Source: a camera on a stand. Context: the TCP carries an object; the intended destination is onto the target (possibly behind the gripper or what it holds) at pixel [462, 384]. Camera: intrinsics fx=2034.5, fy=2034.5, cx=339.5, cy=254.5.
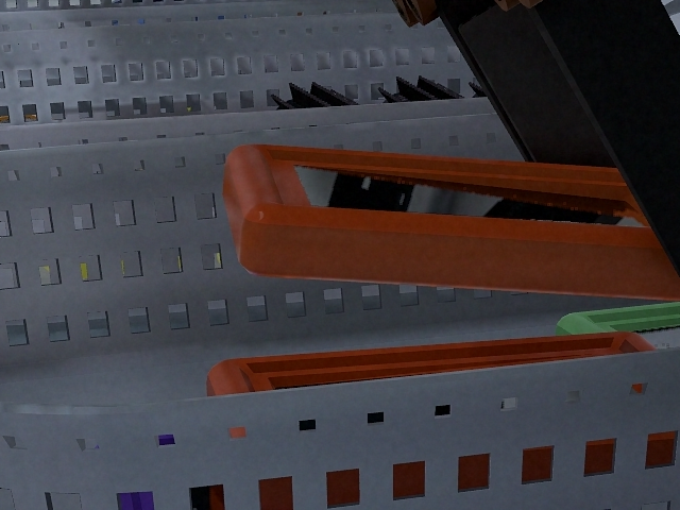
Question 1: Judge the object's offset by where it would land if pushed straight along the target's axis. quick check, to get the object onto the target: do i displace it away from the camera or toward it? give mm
toward the camera, 1.6 mm
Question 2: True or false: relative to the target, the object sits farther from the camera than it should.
True
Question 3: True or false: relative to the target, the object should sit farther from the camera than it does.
False
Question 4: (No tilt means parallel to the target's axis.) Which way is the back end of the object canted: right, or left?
It's canted right.
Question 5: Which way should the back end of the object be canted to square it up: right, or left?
It should be canted left.
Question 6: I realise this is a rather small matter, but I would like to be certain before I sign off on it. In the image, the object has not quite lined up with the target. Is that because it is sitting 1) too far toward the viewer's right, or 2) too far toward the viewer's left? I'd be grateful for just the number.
1
